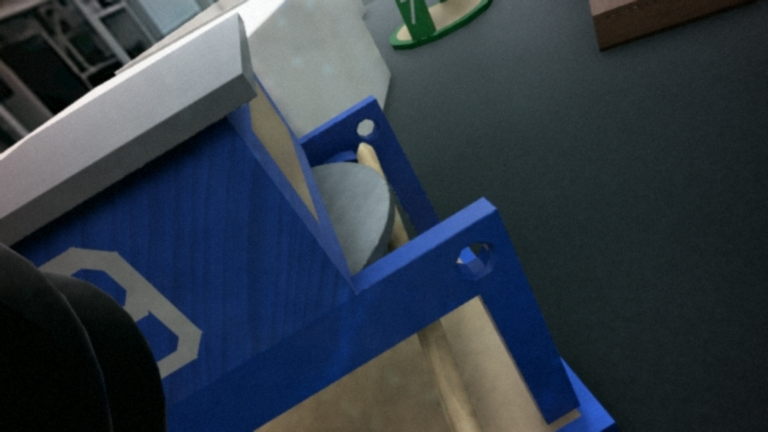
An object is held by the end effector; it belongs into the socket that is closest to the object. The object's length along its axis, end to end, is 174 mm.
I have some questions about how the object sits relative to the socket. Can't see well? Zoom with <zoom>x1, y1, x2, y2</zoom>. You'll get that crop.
<zoom>310, 100, 410, 200</zoom>
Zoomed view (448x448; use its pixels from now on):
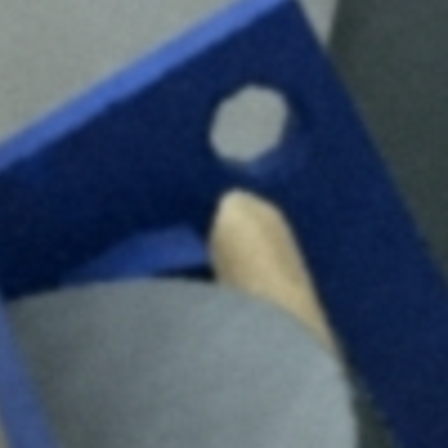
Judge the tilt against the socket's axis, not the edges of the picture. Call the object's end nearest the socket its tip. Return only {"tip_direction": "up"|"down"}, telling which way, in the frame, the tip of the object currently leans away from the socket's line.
{"tip_direction": "up"}
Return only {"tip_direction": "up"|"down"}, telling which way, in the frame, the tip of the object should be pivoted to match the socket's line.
{"tip_direction": "down"}
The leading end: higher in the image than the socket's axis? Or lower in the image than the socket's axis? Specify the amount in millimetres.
Lower, 1.9 mm
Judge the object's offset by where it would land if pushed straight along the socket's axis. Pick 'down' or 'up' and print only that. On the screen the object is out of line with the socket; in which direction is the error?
down
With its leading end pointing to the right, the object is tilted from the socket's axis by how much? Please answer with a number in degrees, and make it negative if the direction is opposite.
1
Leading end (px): (236, 203)
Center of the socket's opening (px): (257, 134)
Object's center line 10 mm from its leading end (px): (258, 264)
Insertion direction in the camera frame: [-0.28, -0.46, 0.85]
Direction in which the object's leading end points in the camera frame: [-0.25, -0.69, 0.68]
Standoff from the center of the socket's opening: 15.9 mm
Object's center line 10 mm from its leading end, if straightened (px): (260, 237)
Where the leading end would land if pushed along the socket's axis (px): (201, 155)
